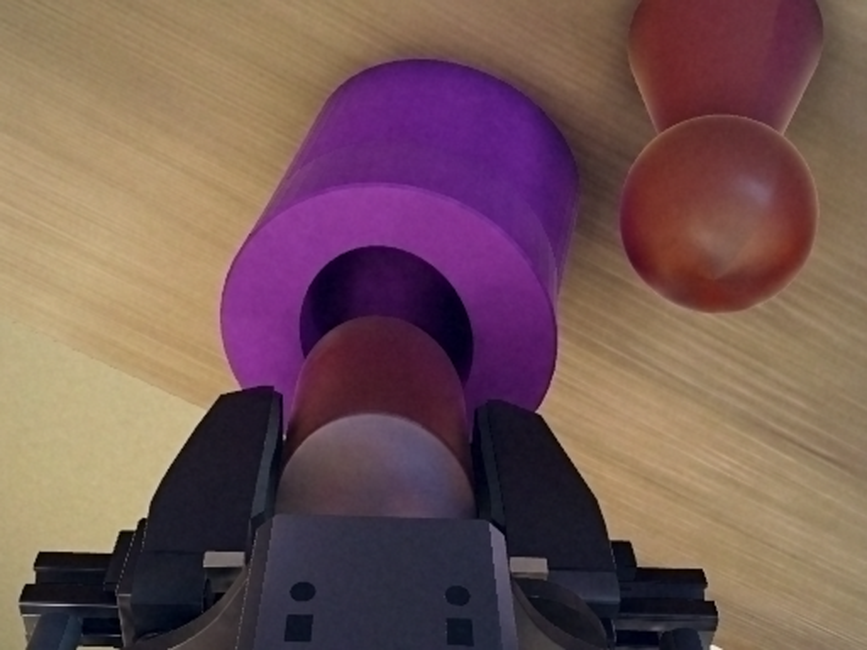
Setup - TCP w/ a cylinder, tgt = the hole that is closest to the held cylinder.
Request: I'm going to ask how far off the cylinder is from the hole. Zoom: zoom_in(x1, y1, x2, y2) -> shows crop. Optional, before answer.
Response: zoom_in(70, 130, 590, 650)
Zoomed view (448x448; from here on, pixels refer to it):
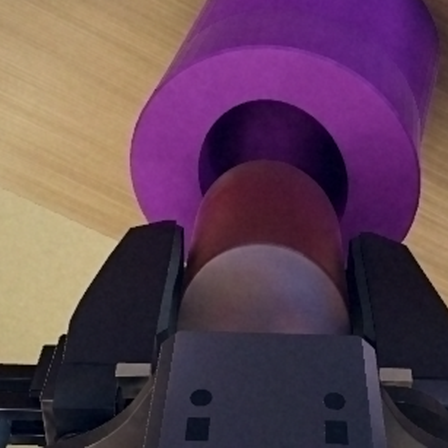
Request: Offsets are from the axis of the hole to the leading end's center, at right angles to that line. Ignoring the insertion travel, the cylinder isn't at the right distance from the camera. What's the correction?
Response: Bring it closer to the camera.
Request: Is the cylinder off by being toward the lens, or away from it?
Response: Away from the lens, 13.0 mm.
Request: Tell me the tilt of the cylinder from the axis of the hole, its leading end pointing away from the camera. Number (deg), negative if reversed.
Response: 9
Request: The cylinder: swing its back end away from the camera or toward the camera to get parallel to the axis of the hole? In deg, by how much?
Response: away, 9°
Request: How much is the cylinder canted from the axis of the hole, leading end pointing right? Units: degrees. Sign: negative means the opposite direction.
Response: -6
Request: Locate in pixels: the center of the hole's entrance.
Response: (272, 183)
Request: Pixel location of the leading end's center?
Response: (268, 241)
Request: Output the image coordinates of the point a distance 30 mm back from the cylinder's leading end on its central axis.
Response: (265, 311)
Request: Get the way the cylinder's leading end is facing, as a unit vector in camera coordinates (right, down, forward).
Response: [-0.03, -0.40, 0.92]
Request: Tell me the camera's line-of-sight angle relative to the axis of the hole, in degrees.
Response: 33°
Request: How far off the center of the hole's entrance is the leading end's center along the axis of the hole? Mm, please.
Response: 4.9 mm
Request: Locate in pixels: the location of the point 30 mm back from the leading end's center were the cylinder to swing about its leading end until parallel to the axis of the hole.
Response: (245, 325)
